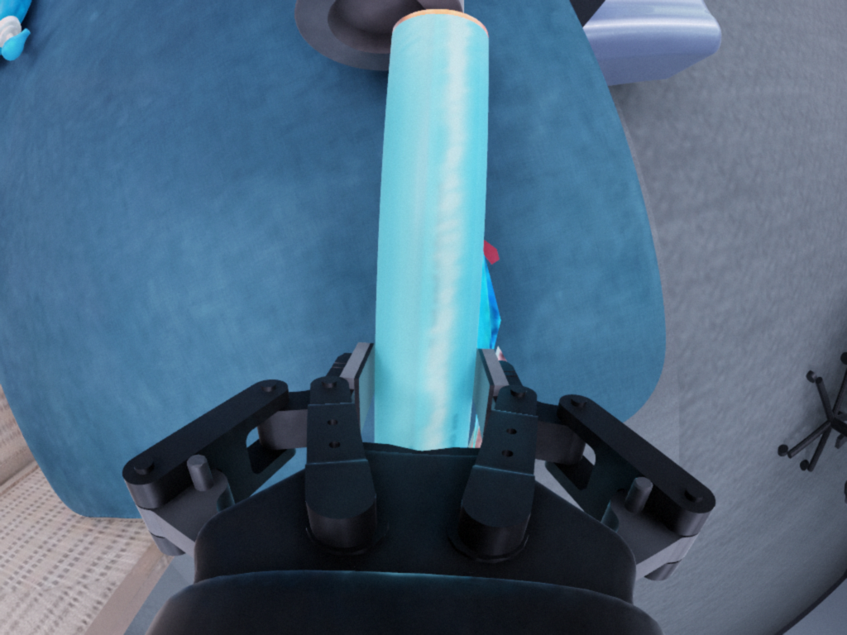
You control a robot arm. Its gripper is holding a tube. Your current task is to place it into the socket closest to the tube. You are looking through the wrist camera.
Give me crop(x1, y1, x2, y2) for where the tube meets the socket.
crop(250, 0, 680, 430)
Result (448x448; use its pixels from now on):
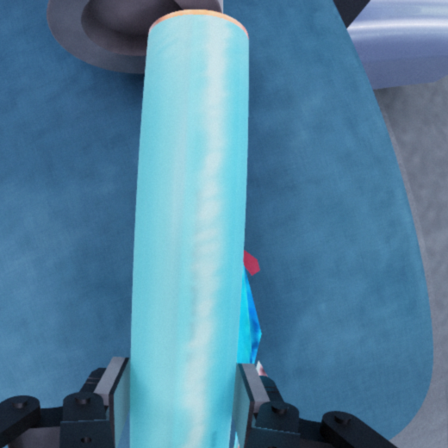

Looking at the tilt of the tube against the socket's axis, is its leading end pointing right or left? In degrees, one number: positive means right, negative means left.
-2

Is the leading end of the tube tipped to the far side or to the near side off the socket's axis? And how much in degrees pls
Near side, 11 deg

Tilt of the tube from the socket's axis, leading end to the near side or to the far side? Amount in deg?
Near side, 11 deg

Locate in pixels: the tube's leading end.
(198, 36)

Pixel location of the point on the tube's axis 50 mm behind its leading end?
(193, 140)

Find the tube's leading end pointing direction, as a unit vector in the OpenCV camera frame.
[0.05, -0.98, -0.17]

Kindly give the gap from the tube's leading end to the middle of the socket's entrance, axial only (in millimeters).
7 mm

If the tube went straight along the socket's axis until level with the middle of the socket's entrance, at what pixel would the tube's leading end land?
(199, 25)

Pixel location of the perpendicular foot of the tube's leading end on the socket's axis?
(131, 33)

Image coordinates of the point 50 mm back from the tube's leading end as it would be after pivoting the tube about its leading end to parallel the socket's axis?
(193, 129)

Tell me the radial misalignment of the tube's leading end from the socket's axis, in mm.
28 mm

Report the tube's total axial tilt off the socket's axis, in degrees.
12 deg
